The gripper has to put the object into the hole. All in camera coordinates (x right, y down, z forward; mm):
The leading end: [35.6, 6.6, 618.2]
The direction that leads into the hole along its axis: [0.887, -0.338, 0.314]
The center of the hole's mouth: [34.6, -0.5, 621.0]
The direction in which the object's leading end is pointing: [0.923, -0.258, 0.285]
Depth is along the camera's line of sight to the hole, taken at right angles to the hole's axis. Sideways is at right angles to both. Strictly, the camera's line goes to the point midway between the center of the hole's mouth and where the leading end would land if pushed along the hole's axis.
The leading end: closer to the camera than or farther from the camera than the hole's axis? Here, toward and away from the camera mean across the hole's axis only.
Closer

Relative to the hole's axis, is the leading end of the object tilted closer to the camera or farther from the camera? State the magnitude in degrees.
Closer, 2°

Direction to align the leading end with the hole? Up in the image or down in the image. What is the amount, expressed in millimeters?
Up, 7 mm

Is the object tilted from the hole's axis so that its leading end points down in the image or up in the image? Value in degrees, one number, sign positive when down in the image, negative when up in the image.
5
